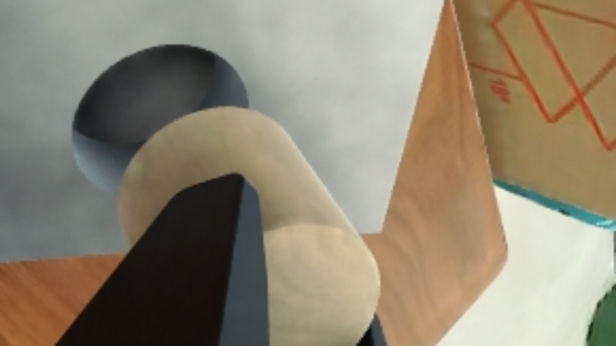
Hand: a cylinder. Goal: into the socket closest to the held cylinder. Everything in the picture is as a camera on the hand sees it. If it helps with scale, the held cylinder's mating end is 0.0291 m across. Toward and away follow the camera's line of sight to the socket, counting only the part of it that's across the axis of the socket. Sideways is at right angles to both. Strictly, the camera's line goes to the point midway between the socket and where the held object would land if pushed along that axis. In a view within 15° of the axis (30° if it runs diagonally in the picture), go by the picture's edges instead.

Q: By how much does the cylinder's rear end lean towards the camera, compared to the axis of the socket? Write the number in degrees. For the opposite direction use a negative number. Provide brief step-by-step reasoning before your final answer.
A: If it were straight, the cylinder would be seen about 40° from end-on
It's seen about 40° from end-on
Its rear end leans 40 - 40 = 0°
So: 0

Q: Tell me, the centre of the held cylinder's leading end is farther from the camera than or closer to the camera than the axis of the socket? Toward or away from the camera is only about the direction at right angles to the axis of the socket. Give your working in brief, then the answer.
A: Leading end at (208, 187), socket at (162, 125)
Gap along the axis ≈ 17.6 mm
Pushed straight in, it lands at (175, 127)
Its miss has a component of 7.8 px farther from the camera
Scale that way ≈ 4.88 px/mm
Offset = 7.8 / 4.88 = 1.6 mm
So: Farther

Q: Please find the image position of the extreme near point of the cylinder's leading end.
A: (172, 119)

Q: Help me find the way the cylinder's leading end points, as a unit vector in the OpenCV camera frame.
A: [-0.34, -0.47, 0.81]
